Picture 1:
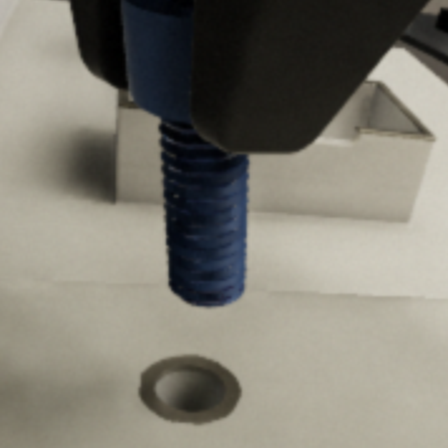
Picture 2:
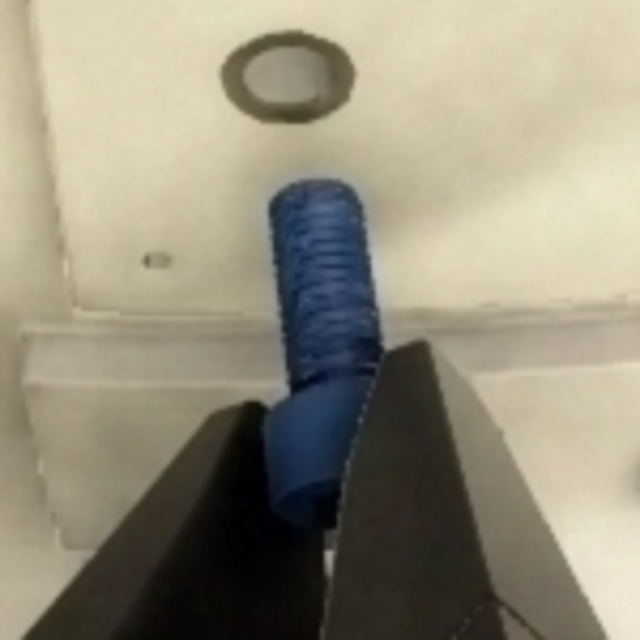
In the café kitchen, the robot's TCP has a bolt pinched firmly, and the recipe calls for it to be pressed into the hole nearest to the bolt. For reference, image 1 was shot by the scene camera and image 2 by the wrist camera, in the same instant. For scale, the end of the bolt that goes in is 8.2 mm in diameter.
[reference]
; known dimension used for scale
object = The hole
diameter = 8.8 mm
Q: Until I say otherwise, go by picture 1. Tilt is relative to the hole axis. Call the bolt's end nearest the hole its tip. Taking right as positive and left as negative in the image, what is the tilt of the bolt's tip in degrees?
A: 7°
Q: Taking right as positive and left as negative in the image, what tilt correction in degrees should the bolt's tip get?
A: -7°
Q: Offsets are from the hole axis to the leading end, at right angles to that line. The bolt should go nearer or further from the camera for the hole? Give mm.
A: Further, 1.6 mm.
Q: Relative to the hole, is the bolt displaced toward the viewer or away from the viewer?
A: Toward the viewer
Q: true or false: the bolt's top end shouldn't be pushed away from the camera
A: false
